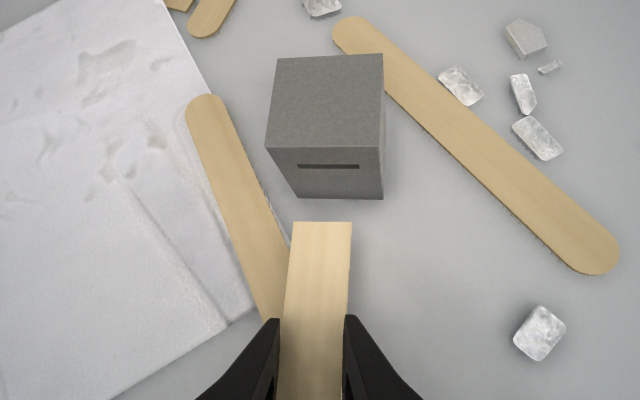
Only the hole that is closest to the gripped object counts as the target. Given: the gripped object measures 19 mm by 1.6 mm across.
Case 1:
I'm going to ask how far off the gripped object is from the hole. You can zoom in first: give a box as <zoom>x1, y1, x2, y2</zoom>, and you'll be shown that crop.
<zoom>160, 100, 460, 400</zoom>
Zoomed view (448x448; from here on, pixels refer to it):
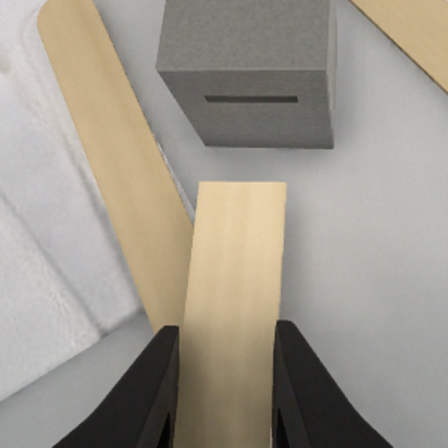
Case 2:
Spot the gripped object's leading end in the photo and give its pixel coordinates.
(242, 182)
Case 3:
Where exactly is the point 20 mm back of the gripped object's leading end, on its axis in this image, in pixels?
(234, 277)
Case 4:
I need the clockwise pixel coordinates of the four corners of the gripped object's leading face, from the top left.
(199, 181), (285, 182), (287, 184), (201, 183)
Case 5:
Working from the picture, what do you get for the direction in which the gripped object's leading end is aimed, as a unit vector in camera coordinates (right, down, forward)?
[0.08, -0.94, 0.34]
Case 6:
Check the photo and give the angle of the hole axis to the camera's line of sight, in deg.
65 deg
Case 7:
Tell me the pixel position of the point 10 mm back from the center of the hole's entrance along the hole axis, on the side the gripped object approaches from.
(247, 141)
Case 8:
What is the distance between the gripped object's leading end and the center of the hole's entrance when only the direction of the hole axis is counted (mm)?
18.9 mm
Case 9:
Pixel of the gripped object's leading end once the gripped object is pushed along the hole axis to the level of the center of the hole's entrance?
(249, 102)
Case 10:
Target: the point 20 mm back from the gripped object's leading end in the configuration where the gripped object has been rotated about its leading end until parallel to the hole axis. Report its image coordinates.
(234, 277)
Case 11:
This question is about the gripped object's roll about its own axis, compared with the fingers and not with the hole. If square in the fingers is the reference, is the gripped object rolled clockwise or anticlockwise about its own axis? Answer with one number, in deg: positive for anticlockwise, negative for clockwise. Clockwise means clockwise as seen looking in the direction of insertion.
15
